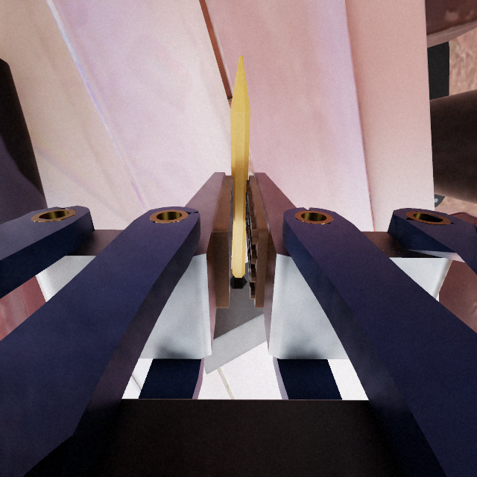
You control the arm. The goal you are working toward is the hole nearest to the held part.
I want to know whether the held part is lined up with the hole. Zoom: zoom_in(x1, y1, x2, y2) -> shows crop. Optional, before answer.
zoom_in(190, 220, 290, 320)
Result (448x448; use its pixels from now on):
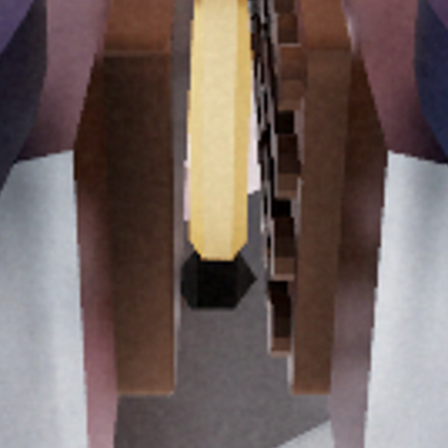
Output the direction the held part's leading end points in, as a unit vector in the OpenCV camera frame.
[-0.01, 0.78, 0.63]
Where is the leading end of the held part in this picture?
(217, 240)
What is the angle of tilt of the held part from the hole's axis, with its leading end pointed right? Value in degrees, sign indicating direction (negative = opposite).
-1
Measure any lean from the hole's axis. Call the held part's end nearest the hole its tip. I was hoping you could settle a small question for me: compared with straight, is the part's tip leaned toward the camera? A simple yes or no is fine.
Yes
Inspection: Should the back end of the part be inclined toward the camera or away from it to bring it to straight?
The back end should be inclined 8° toward the camera.
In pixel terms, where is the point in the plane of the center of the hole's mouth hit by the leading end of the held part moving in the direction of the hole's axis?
(218, 277)
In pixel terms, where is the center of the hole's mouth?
(214, 278)
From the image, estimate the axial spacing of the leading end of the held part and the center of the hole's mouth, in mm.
7.4 mm
